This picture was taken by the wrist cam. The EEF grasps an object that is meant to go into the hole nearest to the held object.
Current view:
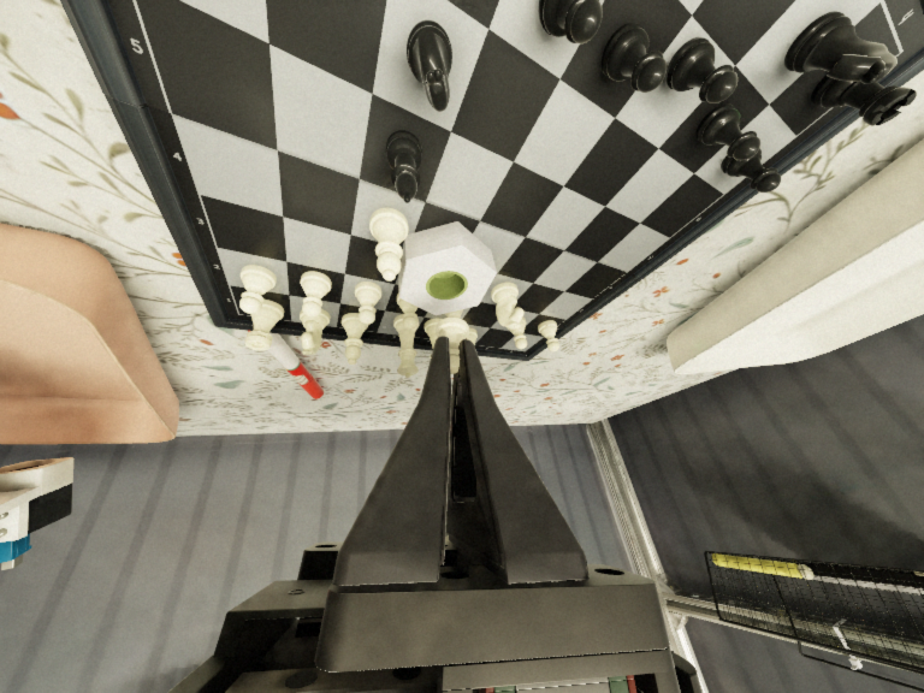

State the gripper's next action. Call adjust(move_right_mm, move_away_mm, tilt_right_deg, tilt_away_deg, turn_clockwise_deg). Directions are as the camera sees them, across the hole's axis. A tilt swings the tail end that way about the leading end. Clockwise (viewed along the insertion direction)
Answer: adjust(0.0, 4.2, 6, 8, 0)
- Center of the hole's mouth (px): (446, 286)
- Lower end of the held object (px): (452, 327)
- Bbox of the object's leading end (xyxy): [436, 316, 468, 338]
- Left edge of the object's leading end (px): (436, 328)
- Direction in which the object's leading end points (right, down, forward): [-0.01, -0.80, 0.60]
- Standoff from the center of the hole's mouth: 29.0 mm
